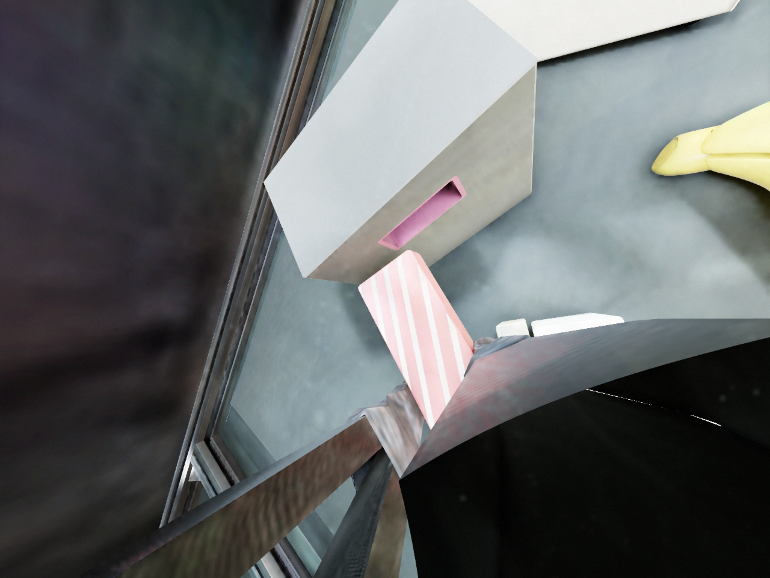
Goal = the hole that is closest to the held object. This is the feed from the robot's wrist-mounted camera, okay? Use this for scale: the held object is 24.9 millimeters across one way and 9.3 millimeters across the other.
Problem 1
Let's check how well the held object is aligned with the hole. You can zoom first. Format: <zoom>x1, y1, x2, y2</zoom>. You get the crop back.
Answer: <zoom>190, 160, 520, 490</zoom>
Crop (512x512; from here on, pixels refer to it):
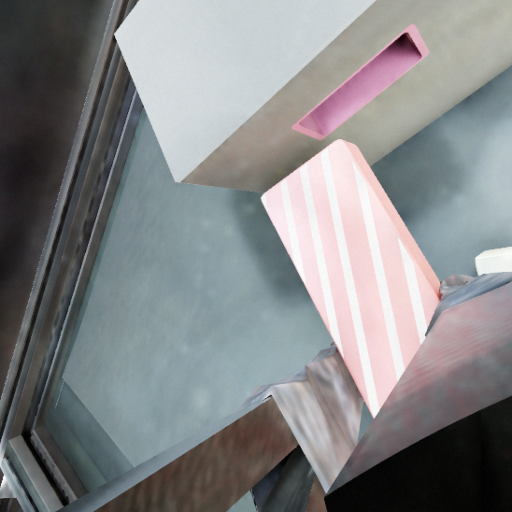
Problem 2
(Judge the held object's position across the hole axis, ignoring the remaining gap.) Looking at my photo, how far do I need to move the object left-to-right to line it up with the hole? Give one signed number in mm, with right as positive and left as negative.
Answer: +19.9 mm
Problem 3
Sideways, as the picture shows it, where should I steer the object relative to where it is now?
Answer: Further right
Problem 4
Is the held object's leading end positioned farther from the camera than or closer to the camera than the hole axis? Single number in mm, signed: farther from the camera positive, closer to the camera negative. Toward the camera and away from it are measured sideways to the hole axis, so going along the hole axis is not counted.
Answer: +4.2
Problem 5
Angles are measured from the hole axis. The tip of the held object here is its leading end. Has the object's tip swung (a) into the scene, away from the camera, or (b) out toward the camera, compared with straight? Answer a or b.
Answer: b
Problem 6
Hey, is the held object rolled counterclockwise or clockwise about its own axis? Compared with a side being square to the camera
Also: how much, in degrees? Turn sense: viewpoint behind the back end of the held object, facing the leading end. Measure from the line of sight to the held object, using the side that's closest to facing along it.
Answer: 21° counterclockwise
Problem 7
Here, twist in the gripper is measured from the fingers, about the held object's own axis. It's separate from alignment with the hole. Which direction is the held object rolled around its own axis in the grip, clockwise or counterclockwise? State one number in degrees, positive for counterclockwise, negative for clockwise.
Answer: -1
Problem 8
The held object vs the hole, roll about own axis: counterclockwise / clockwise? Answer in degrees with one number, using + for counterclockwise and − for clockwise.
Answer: -1
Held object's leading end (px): (305, 169)
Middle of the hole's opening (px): (360, 90)
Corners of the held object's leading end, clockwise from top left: (257, 196), (340, 135), (354, 141), (277, 196)
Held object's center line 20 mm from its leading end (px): (347, 243)
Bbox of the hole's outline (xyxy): [297, 30, 422, 136]
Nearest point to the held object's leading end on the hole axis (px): (377, 116)
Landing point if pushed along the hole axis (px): (291, 144)
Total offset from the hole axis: 20.4 mm
